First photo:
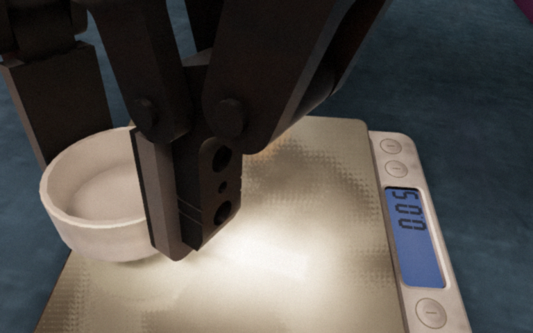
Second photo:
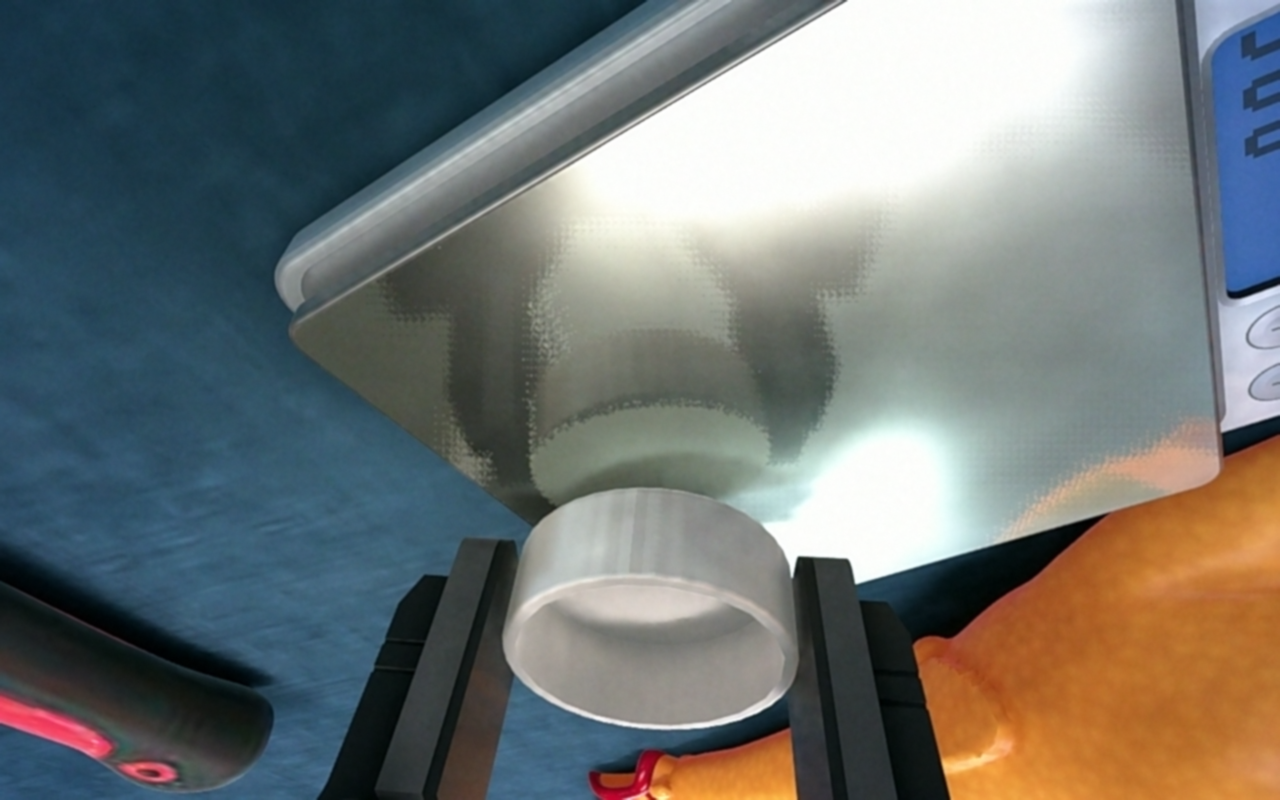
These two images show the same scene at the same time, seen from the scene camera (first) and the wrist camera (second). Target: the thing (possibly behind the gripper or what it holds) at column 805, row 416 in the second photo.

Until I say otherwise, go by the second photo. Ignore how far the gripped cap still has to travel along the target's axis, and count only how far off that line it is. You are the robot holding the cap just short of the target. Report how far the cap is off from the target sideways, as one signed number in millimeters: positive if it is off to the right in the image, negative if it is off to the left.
-24.0 mm
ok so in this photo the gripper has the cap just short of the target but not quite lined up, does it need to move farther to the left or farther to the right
farther to the right
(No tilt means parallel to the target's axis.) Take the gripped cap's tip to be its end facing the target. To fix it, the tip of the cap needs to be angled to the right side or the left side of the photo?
It needs to be angled to the left side.
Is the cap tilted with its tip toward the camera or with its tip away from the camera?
It's tilted 6° with its tip away from the camera.
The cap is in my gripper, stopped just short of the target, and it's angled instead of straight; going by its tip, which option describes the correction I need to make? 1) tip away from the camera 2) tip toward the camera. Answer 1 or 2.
2
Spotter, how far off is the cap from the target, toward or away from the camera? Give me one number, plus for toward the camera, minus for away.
-21.3 mm
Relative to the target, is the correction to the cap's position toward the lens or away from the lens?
Toward the lens
